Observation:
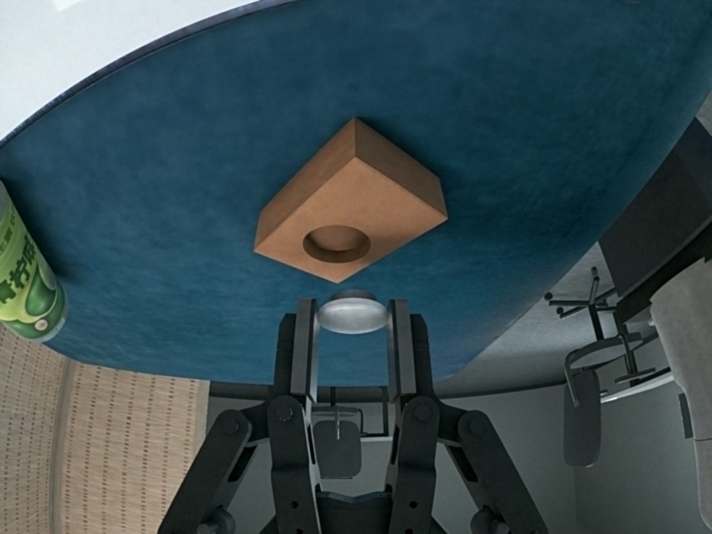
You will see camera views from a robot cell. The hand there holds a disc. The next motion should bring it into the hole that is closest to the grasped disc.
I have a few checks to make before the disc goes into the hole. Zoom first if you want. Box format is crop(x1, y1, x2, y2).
crop(270, 200, 450, 380)
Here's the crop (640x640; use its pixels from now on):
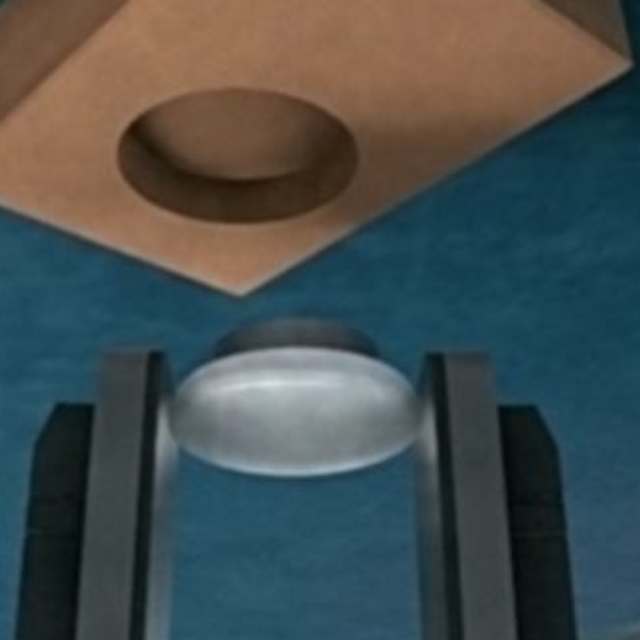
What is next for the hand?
Move the disc 6.8 mm to the left and 1.9 mm toward the viewer. Then guide it straight in.
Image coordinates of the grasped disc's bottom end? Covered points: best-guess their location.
(294, 357)
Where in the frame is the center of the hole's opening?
(237, 161)
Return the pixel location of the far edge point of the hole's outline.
(239, 224)
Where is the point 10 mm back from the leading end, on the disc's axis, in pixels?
(295, 439)
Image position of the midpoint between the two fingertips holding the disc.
(296, 437)
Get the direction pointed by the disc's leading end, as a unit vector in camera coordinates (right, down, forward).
[-0.01, -0.86, 0.51]
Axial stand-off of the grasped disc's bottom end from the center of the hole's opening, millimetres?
25.2 mm
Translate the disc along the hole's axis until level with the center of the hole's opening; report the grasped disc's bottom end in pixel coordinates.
(292, 170)
